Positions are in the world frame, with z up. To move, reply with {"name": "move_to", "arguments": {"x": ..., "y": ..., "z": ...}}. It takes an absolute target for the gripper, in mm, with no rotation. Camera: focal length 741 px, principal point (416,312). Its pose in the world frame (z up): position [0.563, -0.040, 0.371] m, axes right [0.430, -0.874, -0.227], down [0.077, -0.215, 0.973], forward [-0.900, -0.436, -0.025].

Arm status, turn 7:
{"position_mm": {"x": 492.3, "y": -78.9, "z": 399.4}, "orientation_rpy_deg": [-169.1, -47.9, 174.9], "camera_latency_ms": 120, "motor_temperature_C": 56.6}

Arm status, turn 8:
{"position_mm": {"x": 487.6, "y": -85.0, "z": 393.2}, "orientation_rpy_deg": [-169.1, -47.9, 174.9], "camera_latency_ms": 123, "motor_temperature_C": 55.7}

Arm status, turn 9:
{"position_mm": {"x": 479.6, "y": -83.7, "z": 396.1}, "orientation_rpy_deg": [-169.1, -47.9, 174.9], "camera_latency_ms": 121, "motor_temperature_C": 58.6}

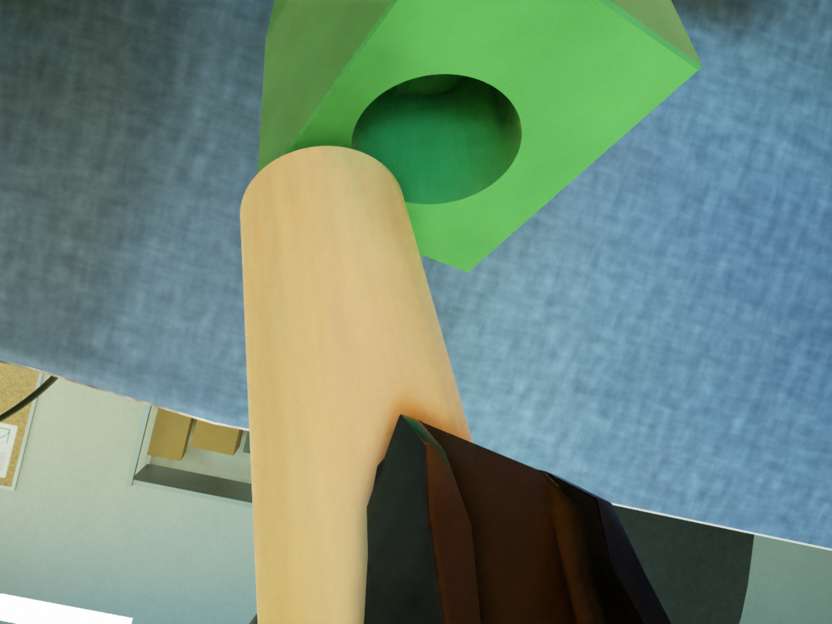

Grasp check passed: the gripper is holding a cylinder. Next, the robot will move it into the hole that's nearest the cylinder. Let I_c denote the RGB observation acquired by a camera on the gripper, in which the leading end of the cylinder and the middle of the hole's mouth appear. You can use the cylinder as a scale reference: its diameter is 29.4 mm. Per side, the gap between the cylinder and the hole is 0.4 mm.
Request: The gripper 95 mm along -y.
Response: {"name": "move_to", "arguments": {"x": 479.6, "y": -178.7, "z": 396.1}}
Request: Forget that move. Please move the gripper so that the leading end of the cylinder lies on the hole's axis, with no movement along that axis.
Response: {"name": "move_to", "arguments": {"x": 493.5, "y": -98.0, "z": 385.4}}
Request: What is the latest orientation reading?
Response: [-169.1, -47.9, 174.9]
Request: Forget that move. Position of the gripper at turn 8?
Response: {"x": 487.6, "y": -85.0, "z": 393.2}
